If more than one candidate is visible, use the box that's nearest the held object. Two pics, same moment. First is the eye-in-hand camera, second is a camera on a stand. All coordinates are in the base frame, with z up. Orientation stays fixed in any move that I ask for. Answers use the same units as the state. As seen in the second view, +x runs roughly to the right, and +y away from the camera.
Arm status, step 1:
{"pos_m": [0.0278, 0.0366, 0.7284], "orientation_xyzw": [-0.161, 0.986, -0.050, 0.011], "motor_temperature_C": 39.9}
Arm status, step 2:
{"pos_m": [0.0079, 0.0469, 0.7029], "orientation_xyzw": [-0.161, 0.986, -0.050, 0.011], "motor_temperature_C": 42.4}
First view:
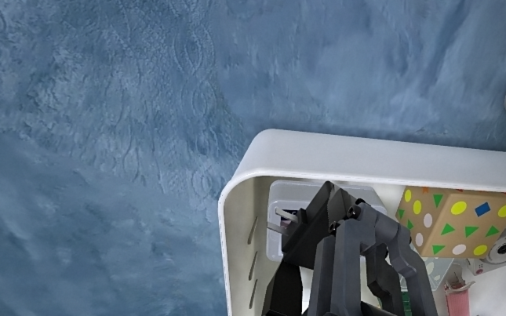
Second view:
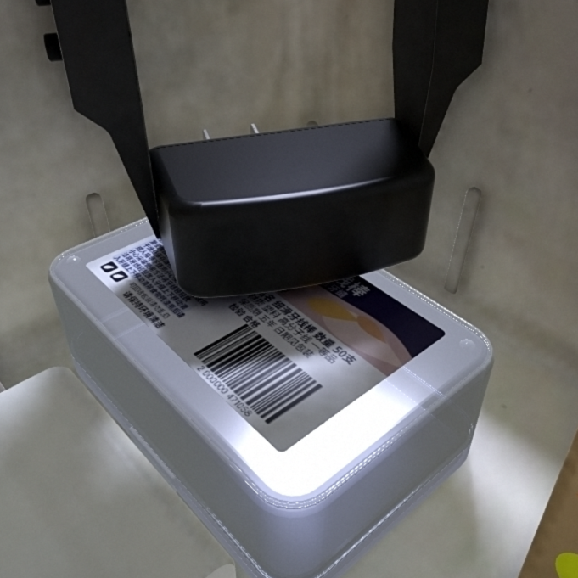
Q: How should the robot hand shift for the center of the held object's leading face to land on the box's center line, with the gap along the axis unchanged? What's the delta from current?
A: [-0.0080, -0.0160, 0.0000]
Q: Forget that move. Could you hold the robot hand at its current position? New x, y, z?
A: [0.0079, 0.0469, 0.7029]
